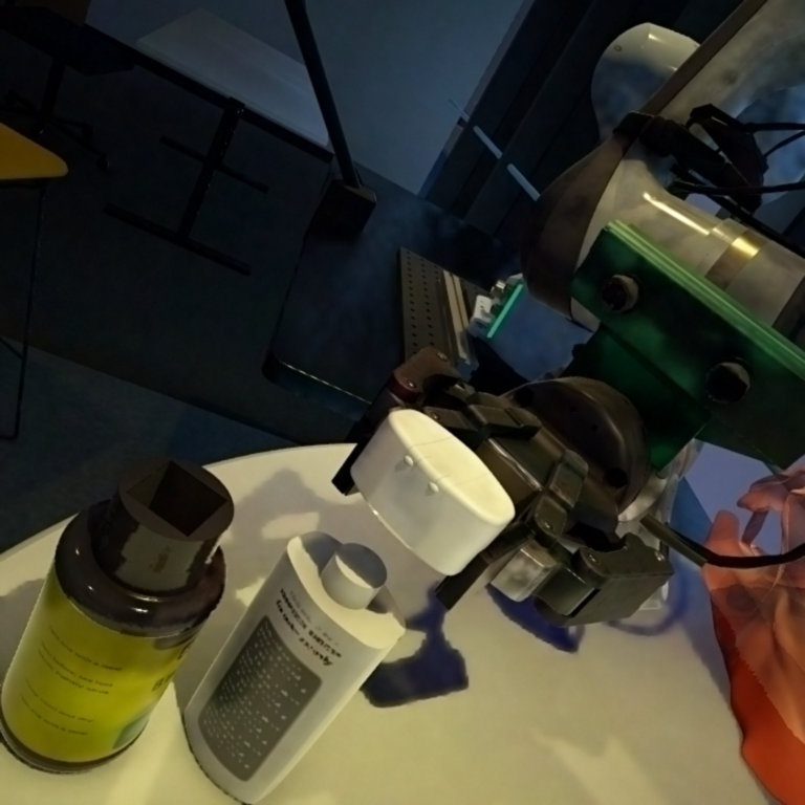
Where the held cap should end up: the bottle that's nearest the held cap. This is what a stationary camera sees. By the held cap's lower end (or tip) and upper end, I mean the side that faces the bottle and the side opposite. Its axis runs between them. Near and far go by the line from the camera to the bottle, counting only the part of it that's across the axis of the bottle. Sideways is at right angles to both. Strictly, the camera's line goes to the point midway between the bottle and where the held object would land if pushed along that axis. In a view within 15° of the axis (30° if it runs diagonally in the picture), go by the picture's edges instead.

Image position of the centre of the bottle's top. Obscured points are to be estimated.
[361, 564]
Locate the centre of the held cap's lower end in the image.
[410, 514]
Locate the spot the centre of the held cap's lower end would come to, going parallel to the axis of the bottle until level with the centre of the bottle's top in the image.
[376, 560]
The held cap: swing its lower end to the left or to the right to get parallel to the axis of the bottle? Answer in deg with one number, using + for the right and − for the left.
+2
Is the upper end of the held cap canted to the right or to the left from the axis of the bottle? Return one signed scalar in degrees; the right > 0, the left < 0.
+2
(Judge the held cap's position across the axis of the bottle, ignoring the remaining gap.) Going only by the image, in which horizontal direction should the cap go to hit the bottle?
Leftward
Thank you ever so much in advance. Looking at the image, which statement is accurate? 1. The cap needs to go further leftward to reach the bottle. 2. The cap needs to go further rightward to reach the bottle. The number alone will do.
1
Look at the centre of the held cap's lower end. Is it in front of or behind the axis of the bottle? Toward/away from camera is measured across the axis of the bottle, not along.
Behind
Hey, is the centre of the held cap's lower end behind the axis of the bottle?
Yes
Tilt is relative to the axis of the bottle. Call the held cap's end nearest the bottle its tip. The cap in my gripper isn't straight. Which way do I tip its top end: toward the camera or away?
Toward the camera.
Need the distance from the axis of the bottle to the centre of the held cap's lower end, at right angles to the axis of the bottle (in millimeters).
6.7 mm
